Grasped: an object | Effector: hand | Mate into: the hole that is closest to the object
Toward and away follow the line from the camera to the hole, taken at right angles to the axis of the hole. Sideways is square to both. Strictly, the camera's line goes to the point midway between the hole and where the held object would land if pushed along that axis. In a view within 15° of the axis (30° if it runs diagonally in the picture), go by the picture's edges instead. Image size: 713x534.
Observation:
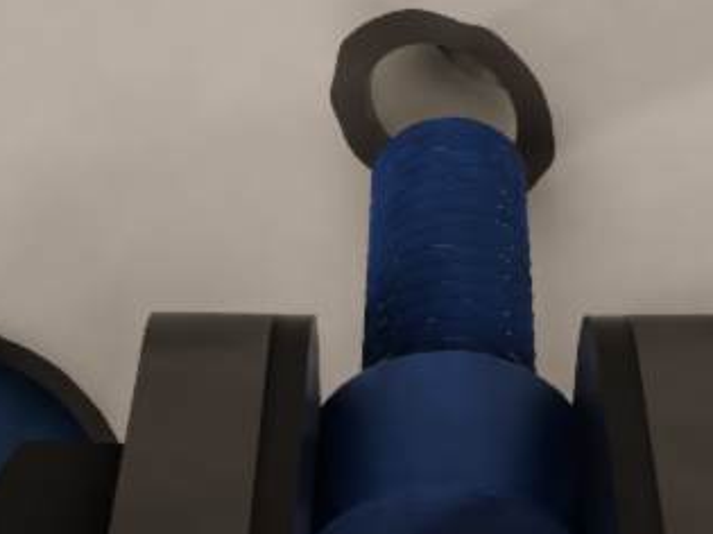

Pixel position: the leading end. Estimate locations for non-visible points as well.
[448, 173]
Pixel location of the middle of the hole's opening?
[440, 113]
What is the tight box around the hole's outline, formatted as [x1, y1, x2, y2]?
[365, 43, 517, 180]
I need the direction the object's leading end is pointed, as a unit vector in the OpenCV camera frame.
[0.04, -0.65, 0.76]
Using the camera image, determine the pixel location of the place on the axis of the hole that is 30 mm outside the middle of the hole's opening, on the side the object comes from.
[208, 479]
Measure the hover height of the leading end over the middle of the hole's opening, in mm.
4.3
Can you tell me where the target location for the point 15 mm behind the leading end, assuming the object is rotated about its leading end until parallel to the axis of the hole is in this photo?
[342, 348]
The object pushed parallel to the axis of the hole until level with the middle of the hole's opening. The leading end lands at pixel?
[474, 129]
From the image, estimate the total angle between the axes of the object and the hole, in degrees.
19
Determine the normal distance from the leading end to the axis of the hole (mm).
2.1
